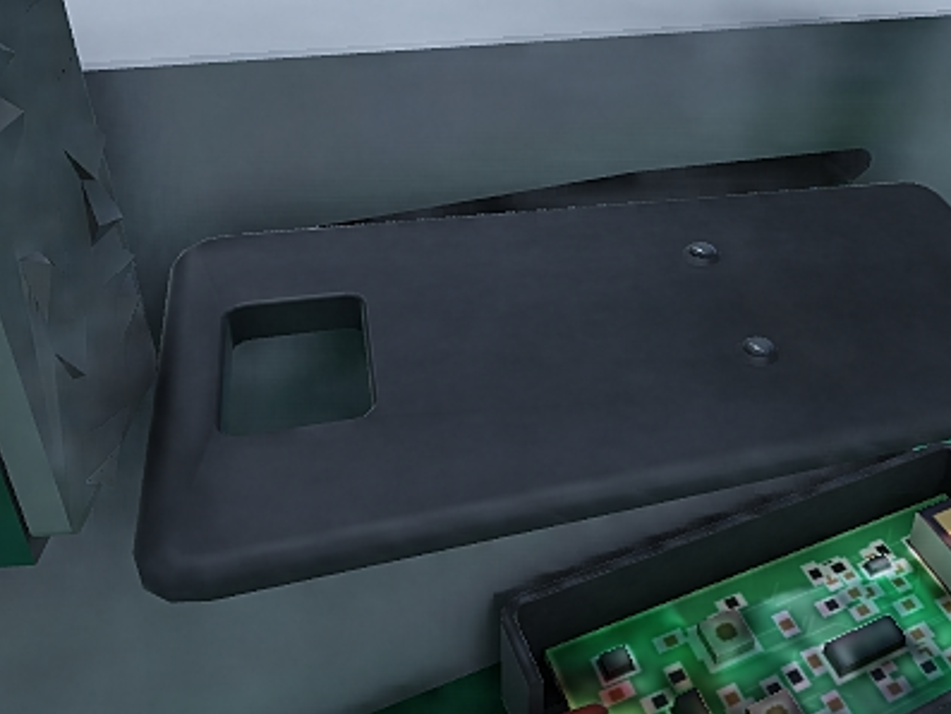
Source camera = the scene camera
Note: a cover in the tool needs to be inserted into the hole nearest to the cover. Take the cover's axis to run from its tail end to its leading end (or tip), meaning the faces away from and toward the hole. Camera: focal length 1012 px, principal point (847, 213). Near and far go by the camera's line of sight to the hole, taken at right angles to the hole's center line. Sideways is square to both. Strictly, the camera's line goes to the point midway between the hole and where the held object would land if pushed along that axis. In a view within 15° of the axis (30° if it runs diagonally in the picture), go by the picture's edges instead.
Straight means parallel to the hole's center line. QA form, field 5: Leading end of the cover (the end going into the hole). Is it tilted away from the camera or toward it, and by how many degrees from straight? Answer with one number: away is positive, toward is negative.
4°
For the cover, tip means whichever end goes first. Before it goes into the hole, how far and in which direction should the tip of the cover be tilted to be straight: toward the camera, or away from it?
4° toward the camera
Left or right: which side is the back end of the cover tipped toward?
Left
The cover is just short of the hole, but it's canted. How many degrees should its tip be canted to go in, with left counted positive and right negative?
+8°
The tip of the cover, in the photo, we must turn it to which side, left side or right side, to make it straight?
left
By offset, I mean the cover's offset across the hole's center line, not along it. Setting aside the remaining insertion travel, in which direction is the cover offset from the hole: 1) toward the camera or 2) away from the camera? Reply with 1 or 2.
1
